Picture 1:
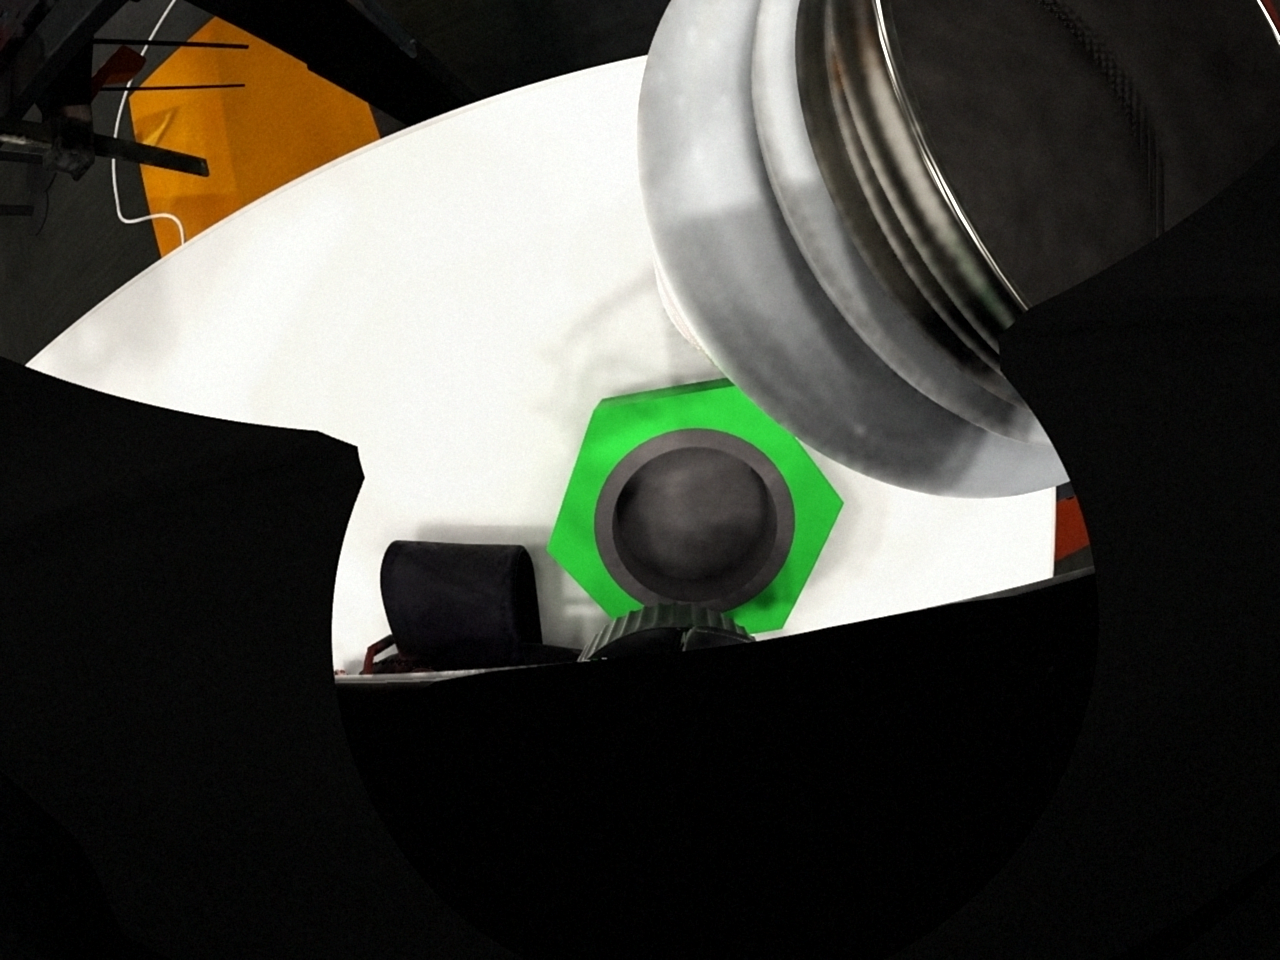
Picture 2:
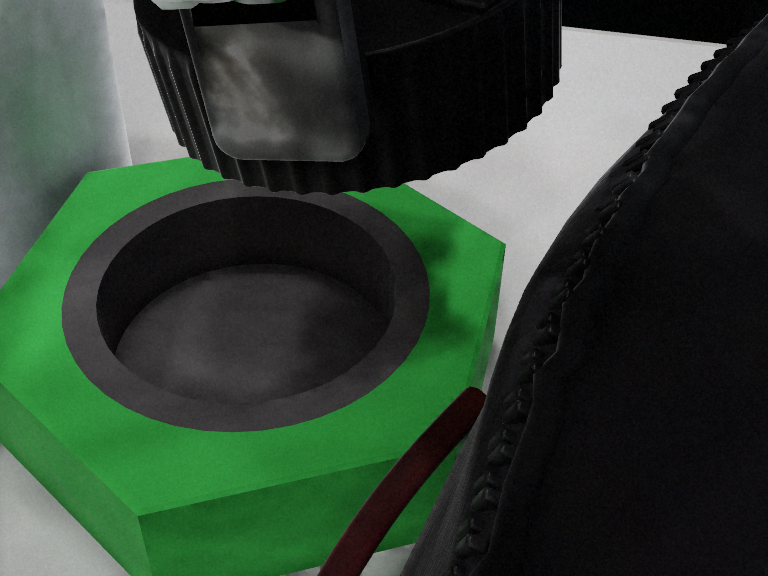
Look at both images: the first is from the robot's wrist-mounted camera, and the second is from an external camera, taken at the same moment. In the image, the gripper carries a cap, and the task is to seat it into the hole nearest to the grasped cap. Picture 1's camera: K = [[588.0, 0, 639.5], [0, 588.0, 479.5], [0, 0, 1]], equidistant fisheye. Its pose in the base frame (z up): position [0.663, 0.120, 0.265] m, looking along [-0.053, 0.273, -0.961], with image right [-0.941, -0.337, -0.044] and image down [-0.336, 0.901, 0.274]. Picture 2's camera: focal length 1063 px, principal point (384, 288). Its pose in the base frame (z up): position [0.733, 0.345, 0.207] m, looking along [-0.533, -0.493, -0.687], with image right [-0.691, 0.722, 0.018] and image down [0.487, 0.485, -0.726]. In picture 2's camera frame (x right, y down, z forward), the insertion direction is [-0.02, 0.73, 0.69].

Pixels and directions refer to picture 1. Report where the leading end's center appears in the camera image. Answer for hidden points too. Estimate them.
(673, 696)

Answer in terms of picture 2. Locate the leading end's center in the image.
(363, 80)

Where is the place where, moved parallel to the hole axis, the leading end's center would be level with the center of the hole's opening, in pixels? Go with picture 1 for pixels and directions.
(672, 599)

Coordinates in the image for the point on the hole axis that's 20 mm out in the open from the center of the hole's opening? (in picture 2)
(241, 224)

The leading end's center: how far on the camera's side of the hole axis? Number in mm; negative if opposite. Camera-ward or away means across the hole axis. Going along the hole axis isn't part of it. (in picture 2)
+24.2

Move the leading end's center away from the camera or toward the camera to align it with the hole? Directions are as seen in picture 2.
away

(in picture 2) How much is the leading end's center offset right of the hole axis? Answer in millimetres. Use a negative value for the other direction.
+25.1

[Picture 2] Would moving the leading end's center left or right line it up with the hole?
left

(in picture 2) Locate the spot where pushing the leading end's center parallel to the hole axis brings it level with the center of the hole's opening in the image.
(362, 359)

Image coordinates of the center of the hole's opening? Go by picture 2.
(248, 289)

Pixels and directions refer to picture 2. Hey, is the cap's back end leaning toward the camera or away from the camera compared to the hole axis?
away

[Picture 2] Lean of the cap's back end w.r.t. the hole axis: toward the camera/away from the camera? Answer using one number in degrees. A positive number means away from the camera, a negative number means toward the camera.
+3.4

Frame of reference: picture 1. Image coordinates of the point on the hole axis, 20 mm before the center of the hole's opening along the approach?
(697, 546)

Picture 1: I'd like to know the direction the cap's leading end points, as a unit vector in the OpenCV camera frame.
[0.06, -0.12, 0.99]

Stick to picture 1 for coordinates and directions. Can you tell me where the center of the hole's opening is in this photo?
(695, 528)

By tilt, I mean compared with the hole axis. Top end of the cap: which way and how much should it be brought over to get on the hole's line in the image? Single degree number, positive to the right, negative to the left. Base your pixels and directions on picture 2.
8.3°

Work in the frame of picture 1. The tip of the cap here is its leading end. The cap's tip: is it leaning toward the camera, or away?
away

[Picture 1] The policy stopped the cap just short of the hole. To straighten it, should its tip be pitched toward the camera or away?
Its tip should be pitched toward the camera.
